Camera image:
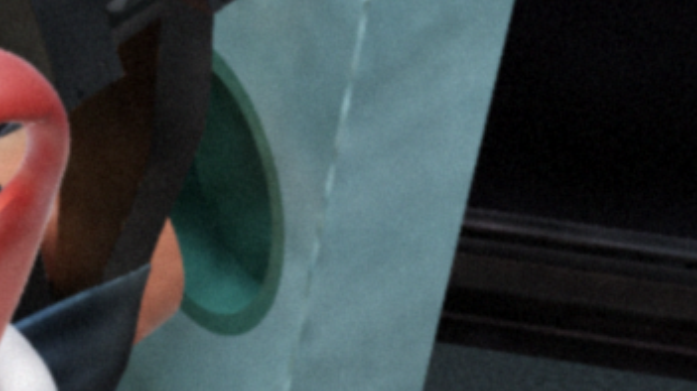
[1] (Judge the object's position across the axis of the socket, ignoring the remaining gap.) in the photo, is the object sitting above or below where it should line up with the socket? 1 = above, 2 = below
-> 2
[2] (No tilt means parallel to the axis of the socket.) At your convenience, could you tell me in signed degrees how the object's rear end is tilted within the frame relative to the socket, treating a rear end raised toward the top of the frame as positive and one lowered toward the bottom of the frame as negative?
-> -14°
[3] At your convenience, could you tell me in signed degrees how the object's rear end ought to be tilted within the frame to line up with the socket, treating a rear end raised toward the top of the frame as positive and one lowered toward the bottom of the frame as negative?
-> +14°
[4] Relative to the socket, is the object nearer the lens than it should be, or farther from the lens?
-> Farther
